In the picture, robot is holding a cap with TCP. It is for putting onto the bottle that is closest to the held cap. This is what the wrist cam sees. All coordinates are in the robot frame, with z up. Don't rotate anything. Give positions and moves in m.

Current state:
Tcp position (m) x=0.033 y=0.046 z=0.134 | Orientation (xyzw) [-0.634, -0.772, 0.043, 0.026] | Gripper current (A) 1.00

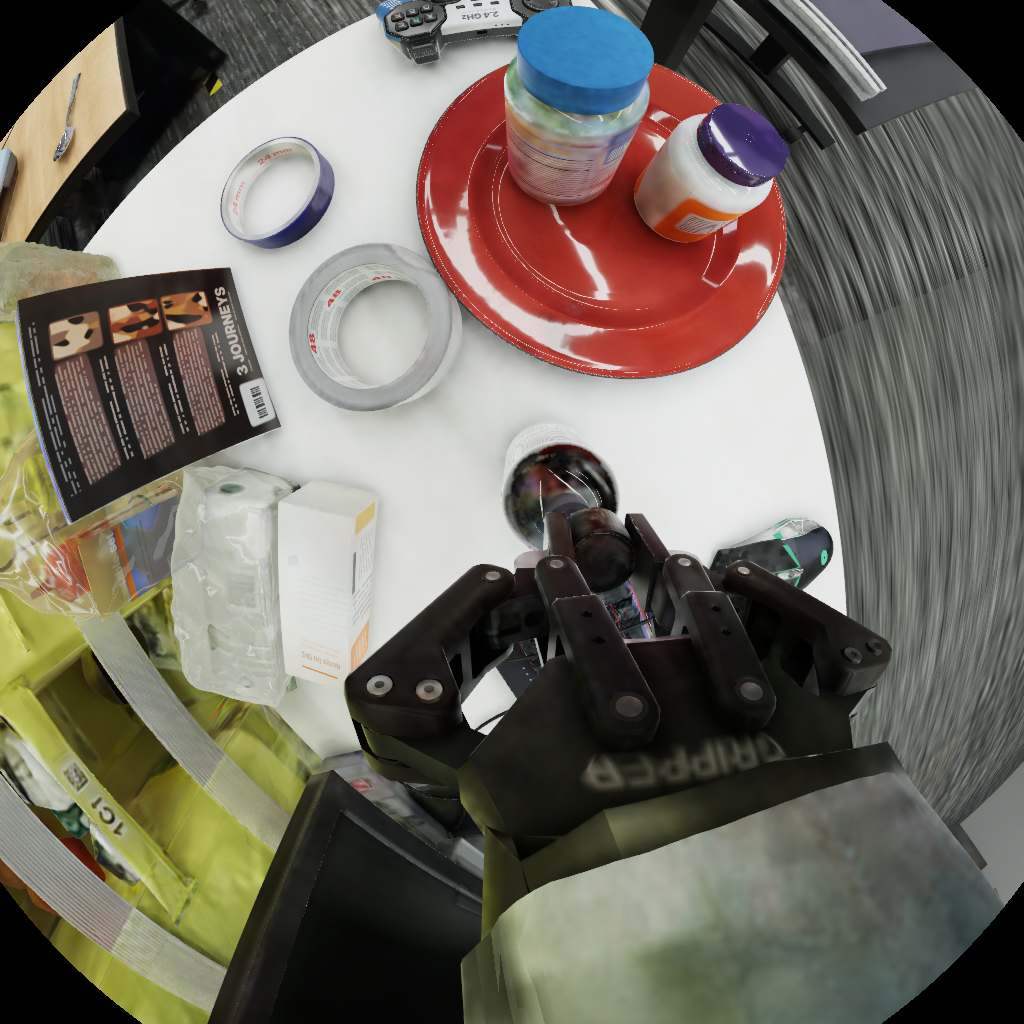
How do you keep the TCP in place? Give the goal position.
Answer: x=0.033 y=0.046 z=0.134
